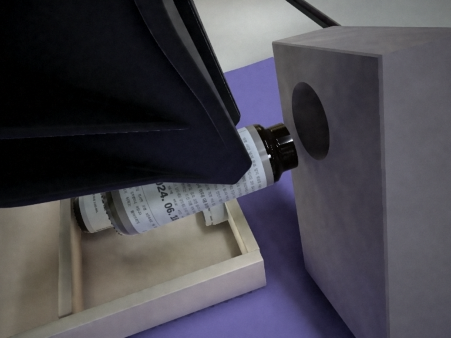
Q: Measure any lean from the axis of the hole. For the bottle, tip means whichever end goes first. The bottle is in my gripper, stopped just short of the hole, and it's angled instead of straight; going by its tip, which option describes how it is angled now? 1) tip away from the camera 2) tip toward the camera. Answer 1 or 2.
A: 2

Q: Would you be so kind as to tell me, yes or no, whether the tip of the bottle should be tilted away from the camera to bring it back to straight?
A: Yes

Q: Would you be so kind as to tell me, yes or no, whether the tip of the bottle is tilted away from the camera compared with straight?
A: No

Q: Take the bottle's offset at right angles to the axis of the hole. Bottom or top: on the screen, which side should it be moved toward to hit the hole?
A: top

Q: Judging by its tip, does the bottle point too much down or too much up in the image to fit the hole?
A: up

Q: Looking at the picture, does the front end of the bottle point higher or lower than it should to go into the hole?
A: higher

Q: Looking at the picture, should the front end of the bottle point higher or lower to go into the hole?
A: lower

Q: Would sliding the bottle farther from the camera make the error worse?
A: Yes
